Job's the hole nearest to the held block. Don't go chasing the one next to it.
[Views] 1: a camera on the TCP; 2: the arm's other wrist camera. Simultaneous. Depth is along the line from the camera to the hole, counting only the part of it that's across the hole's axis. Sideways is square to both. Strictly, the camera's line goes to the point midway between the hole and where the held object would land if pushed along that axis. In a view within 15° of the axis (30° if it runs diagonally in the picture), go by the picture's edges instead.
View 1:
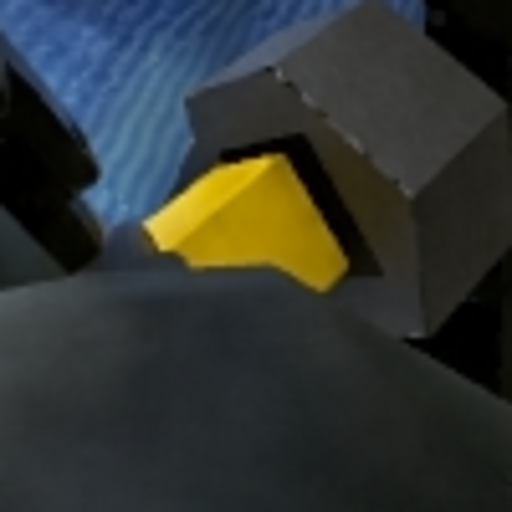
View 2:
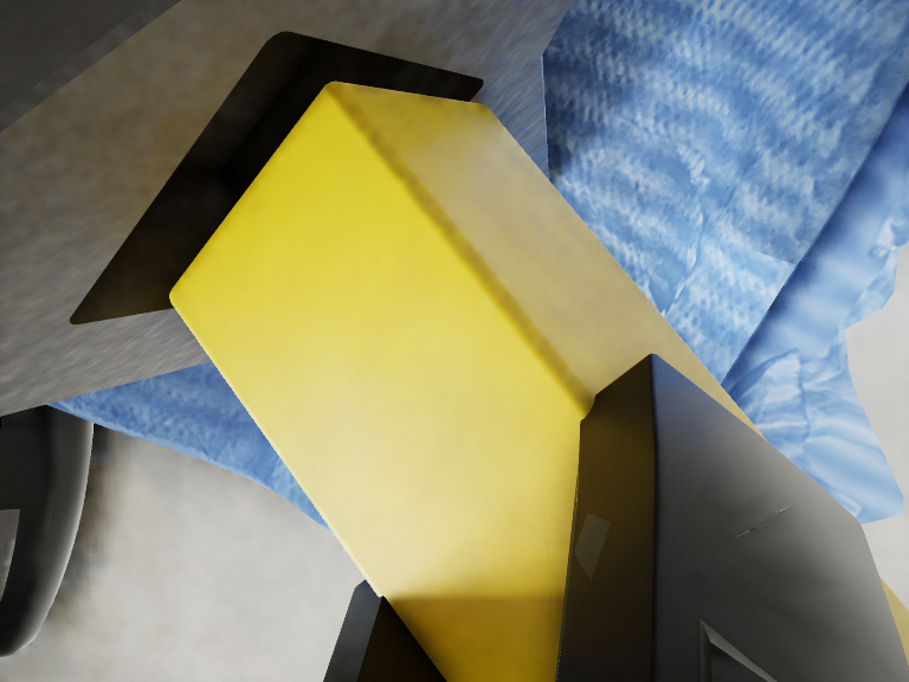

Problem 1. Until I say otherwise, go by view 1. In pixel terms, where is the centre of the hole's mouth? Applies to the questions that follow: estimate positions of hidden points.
[296, 210]
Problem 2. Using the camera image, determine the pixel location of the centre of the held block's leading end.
[280, 214]
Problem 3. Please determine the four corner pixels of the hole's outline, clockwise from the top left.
[216, 152], [303, 131], [387, 277], [290, 279]
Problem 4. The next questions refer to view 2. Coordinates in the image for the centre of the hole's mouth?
[294, 193]
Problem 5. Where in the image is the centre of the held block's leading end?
[332, 191]
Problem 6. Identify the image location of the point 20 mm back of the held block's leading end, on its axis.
[457, 352]
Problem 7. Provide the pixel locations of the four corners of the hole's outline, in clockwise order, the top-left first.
[276, 28], [488, 80], [304, 285], [63, 327]
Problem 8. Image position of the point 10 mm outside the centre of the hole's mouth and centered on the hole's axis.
[357, 277]
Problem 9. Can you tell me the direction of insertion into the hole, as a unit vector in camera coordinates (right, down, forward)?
[-0.60, -0.78, 0.17]
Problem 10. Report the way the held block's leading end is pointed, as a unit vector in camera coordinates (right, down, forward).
[-0.60, -0.78, 0.18]
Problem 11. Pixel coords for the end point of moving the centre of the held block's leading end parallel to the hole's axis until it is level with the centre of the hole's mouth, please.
[332, 191]
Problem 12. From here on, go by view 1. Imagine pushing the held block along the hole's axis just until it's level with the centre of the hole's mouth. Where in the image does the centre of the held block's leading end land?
[281, 213]
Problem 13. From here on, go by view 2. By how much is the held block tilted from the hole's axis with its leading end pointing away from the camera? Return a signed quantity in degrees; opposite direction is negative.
0
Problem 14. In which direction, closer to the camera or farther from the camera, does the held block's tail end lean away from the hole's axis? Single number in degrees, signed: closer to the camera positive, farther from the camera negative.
0
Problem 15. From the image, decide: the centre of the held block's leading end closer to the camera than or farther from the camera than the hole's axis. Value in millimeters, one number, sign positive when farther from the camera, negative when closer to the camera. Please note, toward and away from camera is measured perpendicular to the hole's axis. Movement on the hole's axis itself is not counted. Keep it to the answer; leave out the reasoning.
4.8
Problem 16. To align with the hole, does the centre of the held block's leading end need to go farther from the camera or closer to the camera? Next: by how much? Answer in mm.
4.8 mm closer
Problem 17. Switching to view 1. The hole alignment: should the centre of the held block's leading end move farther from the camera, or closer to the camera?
Closer
